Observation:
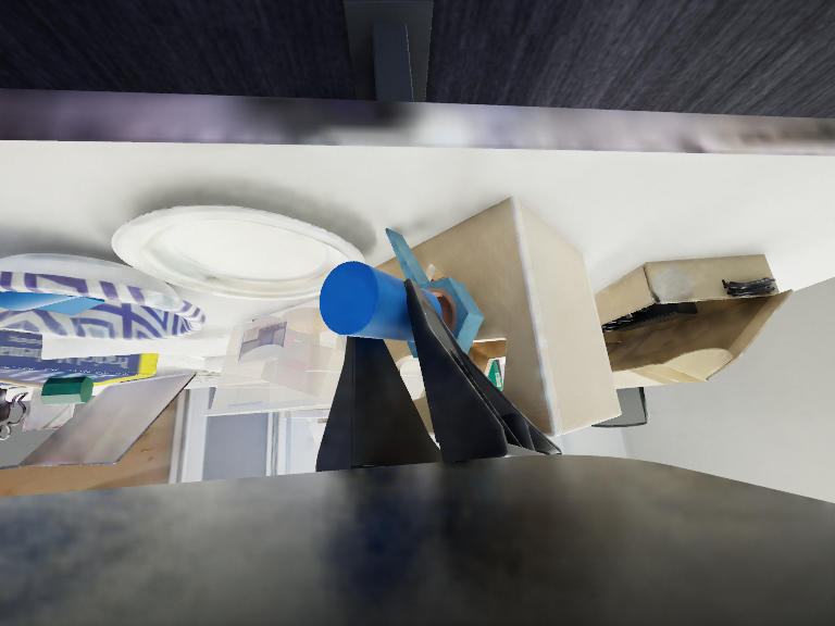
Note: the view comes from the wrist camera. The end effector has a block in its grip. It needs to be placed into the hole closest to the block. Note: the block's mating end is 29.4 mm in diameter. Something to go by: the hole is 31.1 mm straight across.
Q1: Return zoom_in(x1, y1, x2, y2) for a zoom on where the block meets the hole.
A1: zoom_in(260, 190, 470, 400)
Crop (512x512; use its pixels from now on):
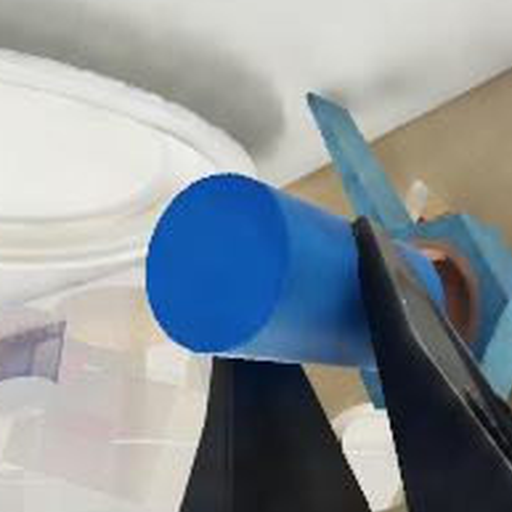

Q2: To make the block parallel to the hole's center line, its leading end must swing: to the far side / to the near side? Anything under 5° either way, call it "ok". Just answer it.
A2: near side

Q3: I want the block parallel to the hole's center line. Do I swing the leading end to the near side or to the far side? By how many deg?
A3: near side, 13°
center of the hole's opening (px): x=415, y=313
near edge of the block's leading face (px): x=442, y=319
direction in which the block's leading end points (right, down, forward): [0.45, 0.12, 0.88]
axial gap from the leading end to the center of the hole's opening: 12 mm
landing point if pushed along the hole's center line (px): x=416, y=313
